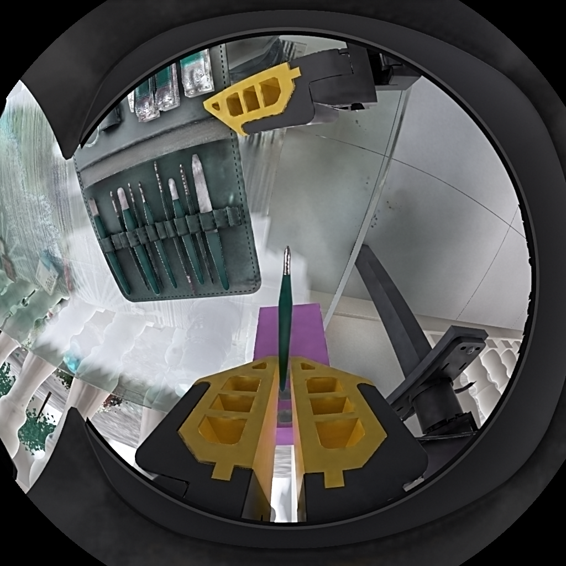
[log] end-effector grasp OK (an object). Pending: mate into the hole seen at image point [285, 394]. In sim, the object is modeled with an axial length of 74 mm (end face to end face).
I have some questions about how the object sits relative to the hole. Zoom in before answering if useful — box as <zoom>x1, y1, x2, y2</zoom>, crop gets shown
<zoom>240, 360, 340, 460</zoom>
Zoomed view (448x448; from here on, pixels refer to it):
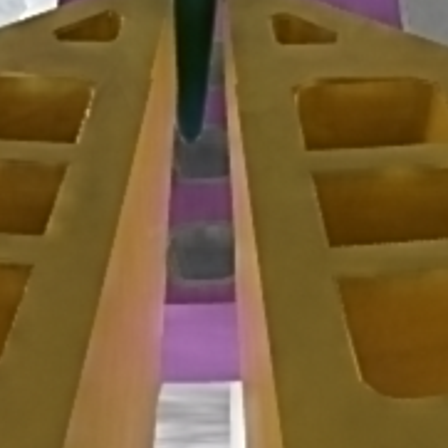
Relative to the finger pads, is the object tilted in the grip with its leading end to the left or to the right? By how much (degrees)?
3° left
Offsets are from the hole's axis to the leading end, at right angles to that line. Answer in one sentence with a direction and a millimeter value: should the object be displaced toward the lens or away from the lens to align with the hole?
It should be displaced 6.4 mm away from the lens.
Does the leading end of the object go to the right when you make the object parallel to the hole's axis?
Yes
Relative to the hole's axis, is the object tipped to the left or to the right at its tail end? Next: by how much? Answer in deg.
8° right
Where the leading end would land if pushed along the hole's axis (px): [203, 199]
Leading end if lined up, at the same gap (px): [192, 89]
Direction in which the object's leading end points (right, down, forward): [-0.03, 0.86, 0.50]
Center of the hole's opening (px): [205, 153]
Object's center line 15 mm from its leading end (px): [193, 58]
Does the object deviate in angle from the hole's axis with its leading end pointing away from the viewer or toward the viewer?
Toward
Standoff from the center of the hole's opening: 16.0 mm
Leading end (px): [189, 138]
